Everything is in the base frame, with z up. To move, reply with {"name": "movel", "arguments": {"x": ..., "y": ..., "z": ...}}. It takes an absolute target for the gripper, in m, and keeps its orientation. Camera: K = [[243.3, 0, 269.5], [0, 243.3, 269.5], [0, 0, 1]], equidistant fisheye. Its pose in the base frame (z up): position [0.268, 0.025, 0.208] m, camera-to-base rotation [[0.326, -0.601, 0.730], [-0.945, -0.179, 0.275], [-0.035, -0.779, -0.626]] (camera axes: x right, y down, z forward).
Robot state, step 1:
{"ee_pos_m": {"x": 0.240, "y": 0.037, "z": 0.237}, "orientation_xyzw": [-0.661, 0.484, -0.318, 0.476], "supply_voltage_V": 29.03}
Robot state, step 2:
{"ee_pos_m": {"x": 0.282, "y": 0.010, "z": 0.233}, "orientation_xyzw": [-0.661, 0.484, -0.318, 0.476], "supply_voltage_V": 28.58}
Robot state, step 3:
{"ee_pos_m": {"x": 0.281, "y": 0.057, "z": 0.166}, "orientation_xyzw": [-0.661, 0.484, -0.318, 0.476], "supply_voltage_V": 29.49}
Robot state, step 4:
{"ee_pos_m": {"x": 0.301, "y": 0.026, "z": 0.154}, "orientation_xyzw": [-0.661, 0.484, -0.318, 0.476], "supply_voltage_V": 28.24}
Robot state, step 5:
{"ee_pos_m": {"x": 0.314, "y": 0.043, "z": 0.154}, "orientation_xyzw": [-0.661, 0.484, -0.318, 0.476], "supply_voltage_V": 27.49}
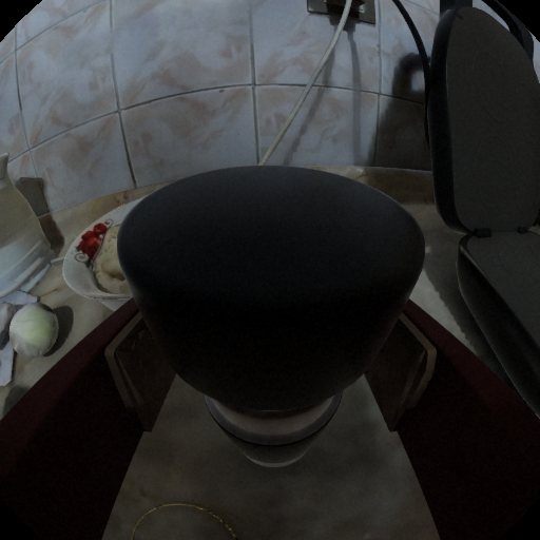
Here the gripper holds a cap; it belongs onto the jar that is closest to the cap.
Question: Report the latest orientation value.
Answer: [-0.661, 0.484, -0.318, 0.476]
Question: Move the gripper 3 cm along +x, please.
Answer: {"name": "movel", "arguments": {"x": 0.344, "y": 0.043, "z": 0.154}}
